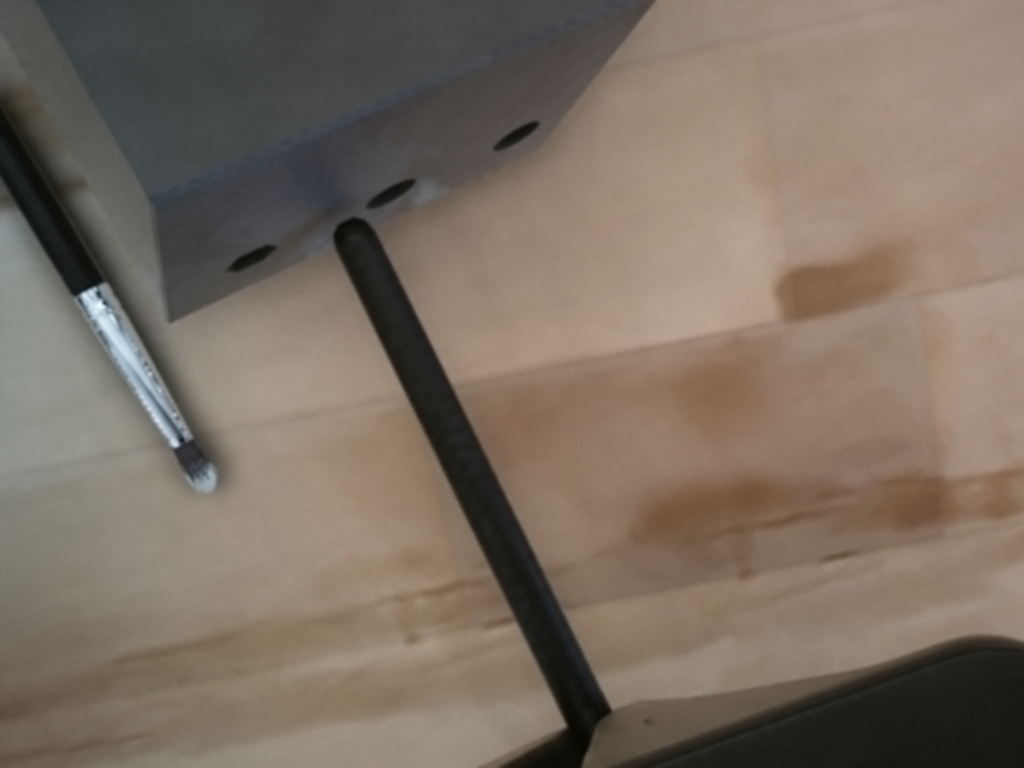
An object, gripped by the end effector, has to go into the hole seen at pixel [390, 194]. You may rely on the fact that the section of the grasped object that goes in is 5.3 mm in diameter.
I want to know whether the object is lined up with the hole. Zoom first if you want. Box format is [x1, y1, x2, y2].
[190, 130, 530, 470]
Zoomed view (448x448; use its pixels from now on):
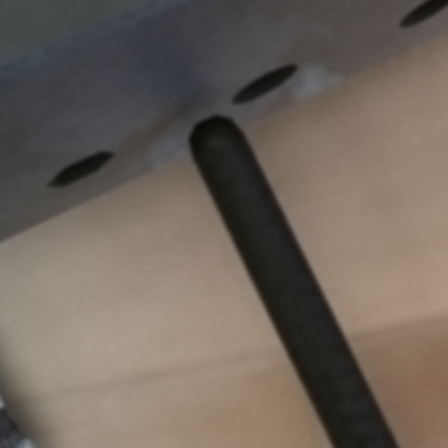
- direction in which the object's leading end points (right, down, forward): [-0.41, -0.88, -0.24]
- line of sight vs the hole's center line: 77°

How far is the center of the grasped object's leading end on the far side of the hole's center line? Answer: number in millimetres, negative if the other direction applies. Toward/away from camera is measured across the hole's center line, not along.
-6

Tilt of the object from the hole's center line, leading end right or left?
right

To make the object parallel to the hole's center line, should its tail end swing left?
no
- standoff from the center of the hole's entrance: 2 mm

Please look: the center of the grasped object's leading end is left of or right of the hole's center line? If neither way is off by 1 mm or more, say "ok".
left

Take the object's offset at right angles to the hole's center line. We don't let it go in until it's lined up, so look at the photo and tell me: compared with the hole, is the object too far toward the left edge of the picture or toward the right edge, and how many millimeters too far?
Toward the left edge, 6 mm
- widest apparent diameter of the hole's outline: 75 px
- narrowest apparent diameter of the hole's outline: 18 px
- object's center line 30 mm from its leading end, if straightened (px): [385, 434]
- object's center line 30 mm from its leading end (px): [359, 431]
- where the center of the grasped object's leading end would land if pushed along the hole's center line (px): [195, 102]

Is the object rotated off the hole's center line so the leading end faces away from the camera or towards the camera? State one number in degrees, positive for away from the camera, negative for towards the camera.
-15
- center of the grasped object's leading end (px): [205, 119]
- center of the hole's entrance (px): [264, 84]
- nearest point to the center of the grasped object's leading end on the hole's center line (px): [273, 100]
